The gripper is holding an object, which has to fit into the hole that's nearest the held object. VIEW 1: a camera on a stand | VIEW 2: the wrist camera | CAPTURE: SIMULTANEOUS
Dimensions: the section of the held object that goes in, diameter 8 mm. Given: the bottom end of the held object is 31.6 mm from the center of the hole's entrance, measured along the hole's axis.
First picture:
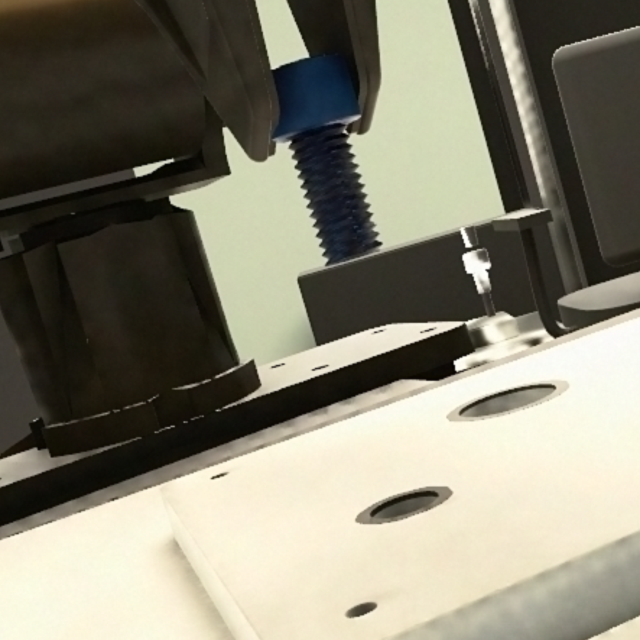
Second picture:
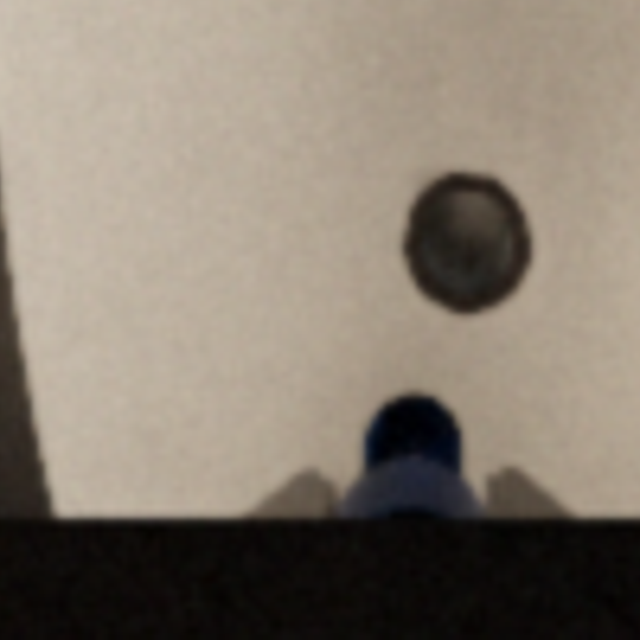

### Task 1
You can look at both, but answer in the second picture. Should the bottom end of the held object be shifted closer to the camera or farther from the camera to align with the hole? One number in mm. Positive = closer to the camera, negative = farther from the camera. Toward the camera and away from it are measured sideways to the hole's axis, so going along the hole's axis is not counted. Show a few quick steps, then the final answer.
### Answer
The second picture: leading end at (412, 447), hole at (467, 242)
The first picture: leading end at (354, 258), hole at (404, 504)
Let g be the gap along the axis, d the offset away from the second picture's camera, and s the offset to the right in the second picture
s ≈ -4.5 mm
In the second picture it looks 14.1 mm out along the axis: 0.28 g + 0.96 d + 0.04 s = 14.1
In the first picture it looks 32.2 mm out along the axis: 0.97 g + 0.25 d - 0.07 s = 32.2
Solving: g = 31.4 mm, d = 5.7 mm
Answer: +5.7
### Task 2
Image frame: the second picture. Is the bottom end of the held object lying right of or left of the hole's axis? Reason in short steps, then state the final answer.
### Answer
Leading end at (412, 447), hole at (467, 242)
Gap along the axis ≈ 31.6 mm
Pushed straight in, it lands at (420, 308)
Its miss has a component of 45.4 px left
Scale that way ≈ 10.03 px/mm
Offset = 45.4 / 10.03 = 4.5 mm
Answer: Left
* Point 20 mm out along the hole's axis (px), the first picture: (360, 355)
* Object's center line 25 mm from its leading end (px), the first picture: (297, 69)
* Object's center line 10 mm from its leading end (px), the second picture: (411, 507)
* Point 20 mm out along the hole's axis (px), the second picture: (468, 316)
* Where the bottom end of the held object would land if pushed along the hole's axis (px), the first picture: (421, 485)
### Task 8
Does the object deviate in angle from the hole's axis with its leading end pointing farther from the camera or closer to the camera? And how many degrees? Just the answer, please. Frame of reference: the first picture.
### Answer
Closer, 1°
